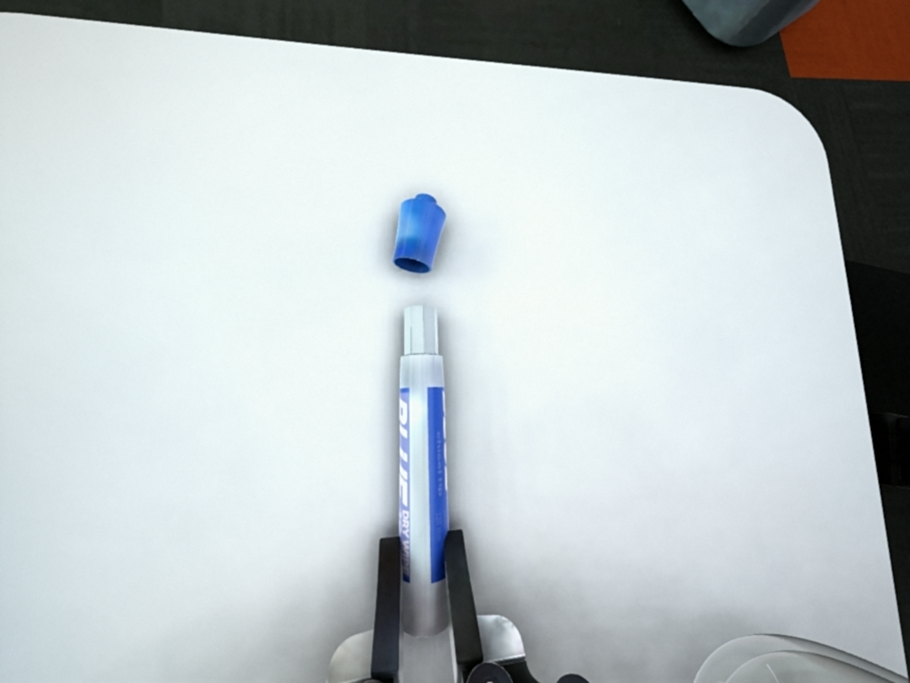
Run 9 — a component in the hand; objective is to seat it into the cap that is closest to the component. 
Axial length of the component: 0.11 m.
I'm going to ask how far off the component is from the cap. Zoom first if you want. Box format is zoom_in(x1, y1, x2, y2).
zoom_in(320, 200, 550, 430)
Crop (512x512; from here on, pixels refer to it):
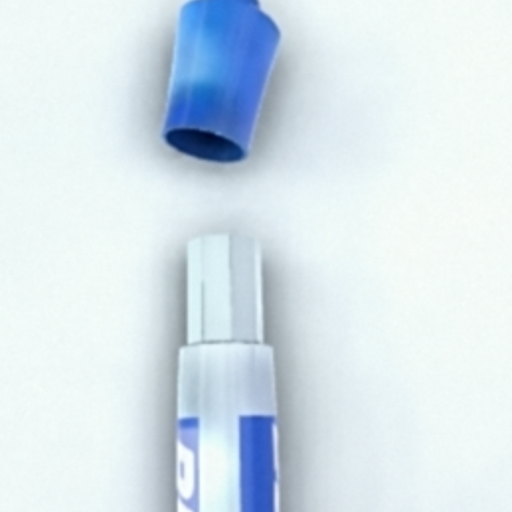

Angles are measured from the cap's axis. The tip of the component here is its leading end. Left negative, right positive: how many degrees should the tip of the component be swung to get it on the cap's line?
12°

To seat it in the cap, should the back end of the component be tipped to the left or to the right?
left

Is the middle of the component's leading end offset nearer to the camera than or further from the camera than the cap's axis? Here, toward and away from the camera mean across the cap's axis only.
Further

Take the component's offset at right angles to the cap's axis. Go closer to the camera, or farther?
Closer.

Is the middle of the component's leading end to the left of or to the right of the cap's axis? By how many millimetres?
7 mm right

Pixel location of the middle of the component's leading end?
(224, 243)

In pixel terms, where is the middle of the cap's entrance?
(204, 145)

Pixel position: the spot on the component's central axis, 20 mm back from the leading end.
(226, 355)

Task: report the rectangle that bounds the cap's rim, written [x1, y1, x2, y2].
[165, 127, 244, 161]

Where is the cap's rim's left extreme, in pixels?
(164, 136)

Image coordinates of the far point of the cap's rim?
(203, 159)

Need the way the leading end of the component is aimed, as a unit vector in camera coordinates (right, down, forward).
[-0.03, -0.99, 0.16]

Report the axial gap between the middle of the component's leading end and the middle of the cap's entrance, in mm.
16

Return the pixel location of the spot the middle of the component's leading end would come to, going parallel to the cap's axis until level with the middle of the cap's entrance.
(242, 157)
